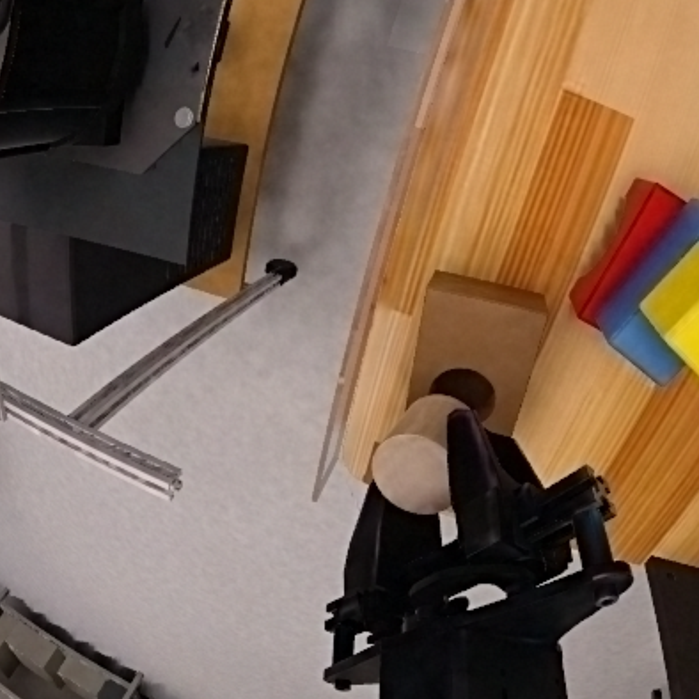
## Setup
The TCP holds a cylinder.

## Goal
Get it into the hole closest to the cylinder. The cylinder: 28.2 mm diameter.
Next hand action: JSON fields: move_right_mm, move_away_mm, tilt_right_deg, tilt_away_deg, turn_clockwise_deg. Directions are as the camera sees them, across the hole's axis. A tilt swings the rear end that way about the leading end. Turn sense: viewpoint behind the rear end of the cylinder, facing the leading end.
{"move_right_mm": 5.0, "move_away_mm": 7.7, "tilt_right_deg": 9, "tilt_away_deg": 4, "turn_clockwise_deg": 0}
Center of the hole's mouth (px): (461, 398)
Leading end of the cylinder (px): (442, 431)
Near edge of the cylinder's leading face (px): (449, 395)
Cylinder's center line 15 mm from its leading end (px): (429, 452)
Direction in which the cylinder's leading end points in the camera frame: [0.30, -0.40, 0.86]
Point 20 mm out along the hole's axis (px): (457, 423)
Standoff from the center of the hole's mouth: 38.7 mm
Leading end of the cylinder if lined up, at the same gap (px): (452, 451)
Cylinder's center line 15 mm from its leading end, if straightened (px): (436, 456)
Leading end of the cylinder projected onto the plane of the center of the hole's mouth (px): (453, 380)
